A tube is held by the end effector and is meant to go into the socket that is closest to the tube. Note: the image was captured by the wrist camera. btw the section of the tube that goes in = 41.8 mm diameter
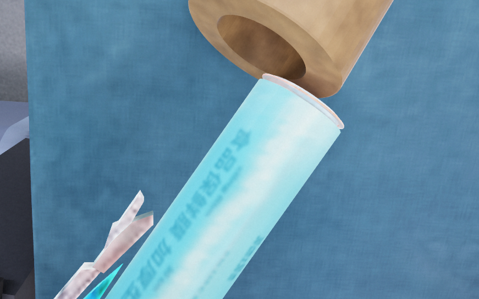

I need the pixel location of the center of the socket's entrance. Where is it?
(259, 49)
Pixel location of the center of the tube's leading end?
(303, 98)
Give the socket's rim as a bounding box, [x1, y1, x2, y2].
[216, 14, 305, 79]
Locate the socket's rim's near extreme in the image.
(267, 27)
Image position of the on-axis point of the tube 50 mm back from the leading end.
(238, 191)
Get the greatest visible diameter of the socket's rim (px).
103 px
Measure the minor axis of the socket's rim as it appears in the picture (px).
40 px
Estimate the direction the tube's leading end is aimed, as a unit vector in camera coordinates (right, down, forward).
[0.58, -0.82, -0.02]
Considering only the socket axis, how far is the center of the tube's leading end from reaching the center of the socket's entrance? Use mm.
7.2 mm
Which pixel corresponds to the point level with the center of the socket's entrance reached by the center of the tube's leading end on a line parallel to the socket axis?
(312, 85)
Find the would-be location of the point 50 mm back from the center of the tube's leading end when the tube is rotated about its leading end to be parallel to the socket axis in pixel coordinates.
(244, 195)
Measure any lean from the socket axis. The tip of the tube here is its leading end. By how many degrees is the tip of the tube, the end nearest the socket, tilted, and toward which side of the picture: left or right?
3° to the right
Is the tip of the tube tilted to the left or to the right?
The tip is tilted to the right.
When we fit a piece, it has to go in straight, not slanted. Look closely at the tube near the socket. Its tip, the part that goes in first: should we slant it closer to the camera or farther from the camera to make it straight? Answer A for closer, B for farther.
B
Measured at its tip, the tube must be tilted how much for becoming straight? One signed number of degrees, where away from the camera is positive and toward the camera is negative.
+9°
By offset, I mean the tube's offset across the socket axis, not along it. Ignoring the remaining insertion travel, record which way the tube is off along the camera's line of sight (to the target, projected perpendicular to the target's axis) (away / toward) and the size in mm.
Away, 4.7 mm
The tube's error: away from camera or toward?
Away from the camera.
